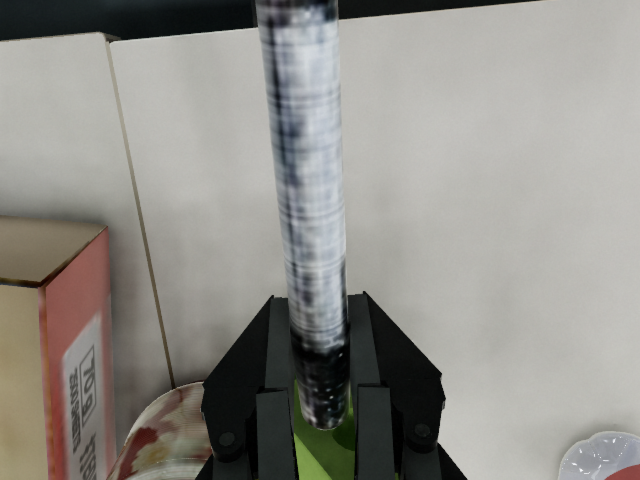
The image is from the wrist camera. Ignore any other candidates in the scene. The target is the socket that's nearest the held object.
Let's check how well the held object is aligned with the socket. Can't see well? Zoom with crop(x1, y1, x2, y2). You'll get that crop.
crop(200, 220, 460, 480)
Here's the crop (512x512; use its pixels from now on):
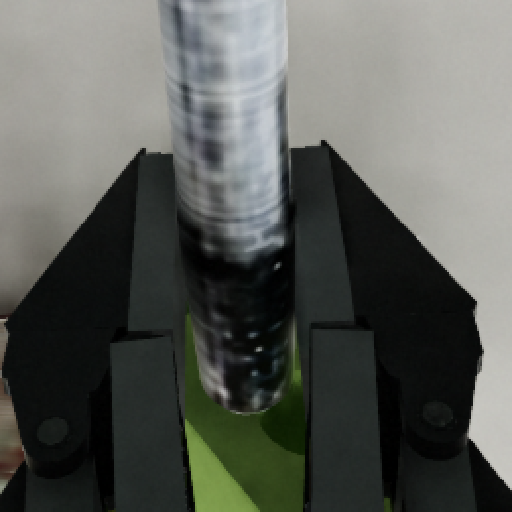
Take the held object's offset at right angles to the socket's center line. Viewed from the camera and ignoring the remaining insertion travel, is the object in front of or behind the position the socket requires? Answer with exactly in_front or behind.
in_front
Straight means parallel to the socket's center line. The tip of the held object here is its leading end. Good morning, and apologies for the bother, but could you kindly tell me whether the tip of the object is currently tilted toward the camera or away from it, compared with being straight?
Away
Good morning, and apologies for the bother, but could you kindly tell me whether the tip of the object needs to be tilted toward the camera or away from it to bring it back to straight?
Toward
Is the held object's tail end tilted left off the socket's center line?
Yes
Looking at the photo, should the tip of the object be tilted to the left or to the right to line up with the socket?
To the left.
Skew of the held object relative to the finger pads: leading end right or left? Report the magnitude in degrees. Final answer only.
Right, 1 deg
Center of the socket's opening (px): (306, 411)
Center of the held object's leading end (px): (248, 382)
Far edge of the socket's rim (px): (312, 371)
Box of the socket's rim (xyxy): [256, 370, 357, 455]
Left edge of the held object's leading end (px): (206, 378)
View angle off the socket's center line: 39 deg
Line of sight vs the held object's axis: 39 deg
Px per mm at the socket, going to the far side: 4.4
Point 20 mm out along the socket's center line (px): (322, 336)
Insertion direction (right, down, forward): [-0.10, 0.84, 0.53]
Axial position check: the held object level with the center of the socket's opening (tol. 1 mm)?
No
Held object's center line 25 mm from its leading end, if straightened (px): (264, 281)
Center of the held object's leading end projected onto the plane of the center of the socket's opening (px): (242, 417)
